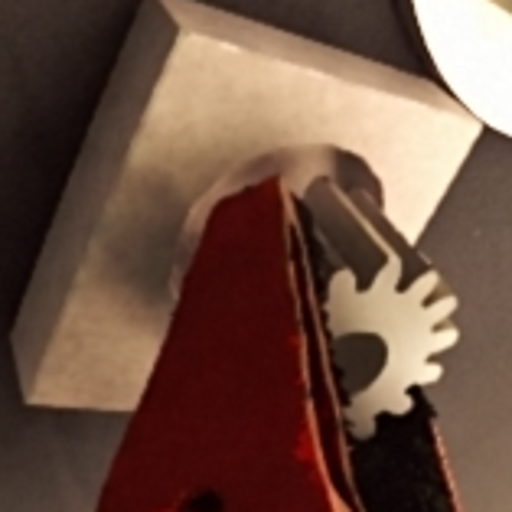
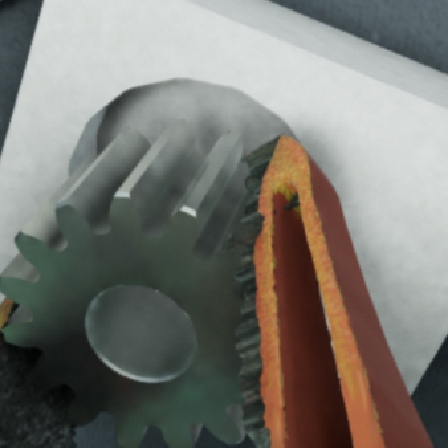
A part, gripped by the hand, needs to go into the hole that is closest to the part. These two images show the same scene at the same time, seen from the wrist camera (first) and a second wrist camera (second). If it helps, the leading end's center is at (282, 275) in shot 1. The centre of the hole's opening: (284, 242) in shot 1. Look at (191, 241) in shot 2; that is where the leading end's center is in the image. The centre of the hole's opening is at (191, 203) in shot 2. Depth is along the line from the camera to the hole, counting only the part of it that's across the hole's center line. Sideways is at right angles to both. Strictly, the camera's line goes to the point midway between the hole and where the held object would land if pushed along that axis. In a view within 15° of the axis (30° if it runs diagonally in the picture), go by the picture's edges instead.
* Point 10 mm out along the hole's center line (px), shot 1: (306, 275)
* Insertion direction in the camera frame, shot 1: [-0.41, -0.43, 0.80]
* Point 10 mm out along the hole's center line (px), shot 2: (177, 230)
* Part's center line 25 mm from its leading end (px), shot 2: (141, 332)
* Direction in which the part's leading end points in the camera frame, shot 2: [0.24, -0.41, 0.88]
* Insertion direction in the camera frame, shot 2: [0.19, -0.38, 0.90]
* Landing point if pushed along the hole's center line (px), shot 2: (200, 221)
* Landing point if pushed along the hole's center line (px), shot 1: (266, 251)
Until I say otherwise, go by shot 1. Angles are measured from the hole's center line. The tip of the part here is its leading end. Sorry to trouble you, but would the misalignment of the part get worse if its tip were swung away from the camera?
Yes
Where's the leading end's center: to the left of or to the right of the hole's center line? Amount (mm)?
Left, 4 mm
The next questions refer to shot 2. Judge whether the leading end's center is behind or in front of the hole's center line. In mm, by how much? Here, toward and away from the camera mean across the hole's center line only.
Behind, 2 mm
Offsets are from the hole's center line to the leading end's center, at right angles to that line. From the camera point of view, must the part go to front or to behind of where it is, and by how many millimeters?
To front, 2 mm
